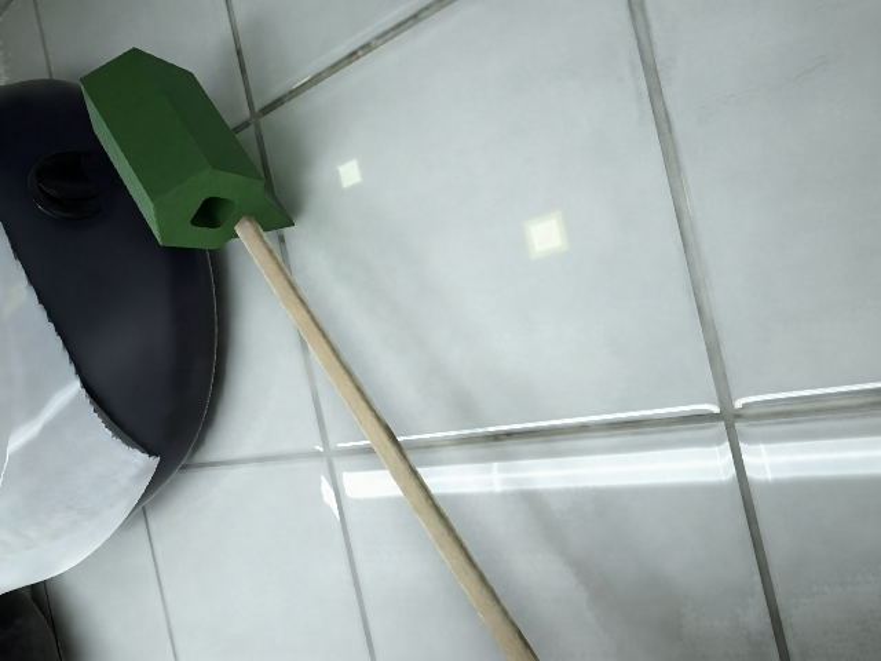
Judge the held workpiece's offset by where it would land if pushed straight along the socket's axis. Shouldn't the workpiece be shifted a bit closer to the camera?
Yes

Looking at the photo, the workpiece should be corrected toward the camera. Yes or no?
Yes

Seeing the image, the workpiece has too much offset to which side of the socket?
The right

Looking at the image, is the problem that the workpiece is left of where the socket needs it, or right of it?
It's right of it.

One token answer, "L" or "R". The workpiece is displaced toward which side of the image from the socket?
R
